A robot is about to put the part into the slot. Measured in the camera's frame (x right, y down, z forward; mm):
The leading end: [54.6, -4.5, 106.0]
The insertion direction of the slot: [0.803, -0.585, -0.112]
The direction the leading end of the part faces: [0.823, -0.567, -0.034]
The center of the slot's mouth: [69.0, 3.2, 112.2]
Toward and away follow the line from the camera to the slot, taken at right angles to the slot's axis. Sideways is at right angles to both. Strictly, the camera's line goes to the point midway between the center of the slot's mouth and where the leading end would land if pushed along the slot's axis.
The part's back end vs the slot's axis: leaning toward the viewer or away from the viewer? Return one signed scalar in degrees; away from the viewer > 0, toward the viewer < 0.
-5

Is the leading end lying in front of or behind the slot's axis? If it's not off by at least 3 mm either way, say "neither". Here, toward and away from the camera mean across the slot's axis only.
in front

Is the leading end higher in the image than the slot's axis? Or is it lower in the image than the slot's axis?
higher
